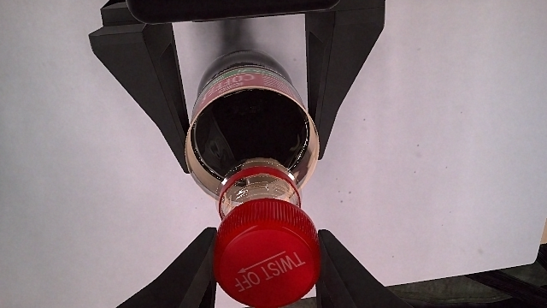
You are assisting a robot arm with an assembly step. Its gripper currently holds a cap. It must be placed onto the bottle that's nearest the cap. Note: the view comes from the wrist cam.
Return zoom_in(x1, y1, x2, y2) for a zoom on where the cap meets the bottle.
zoom_in(190, 118, 380, 308)
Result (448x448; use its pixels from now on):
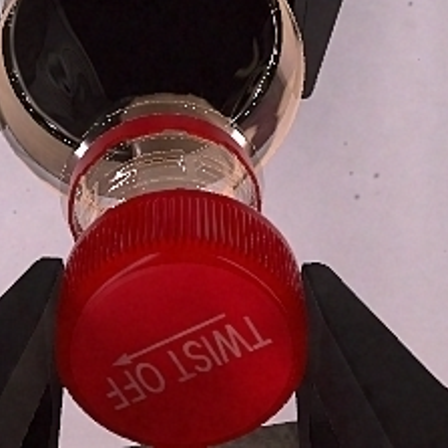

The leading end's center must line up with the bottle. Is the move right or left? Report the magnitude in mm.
Left, 0.8 mm

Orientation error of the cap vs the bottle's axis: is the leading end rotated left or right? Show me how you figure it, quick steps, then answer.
Leading end at (182, 291)
10 mm back along its center line: (181, 343)
If it were straight, that would be at (189, 346)
The difference has a component of 7.5 px left
At about 8.71 px/mm, that's 7.5 / 8.71 = 0.9 mm
Its back end leans asin(0.9 / 10) = 5° that way, so its leading end points right
Answer: Right

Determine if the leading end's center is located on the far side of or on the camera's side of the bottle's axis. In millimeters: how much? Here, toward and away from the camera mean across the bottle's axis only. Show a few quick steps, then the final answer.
Leading end at (182, 291), bottle at (171, 257)
Gap along the axis ≈ 16.7 mm
Pushed straight on, it lands at (171, 216)
Its miss has a component of 40.4 px towards the camera
Scale that way ≈ 5.86 px/mm
Offset = 40.4 / 5.86 = 6.9 mm
Answer: Camera's side, 6.9 mm

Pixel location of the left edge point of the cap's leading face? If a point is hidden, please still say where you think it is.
(63, 302)

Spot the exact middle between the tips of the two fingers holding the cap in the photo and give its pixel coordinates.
(181, 299)

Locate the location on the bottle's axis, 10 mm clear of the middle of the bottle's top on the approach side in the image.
(177, 301)

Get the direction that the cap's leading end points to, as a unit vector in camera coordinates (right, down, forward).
[-0.01, -0.39, 0.92]
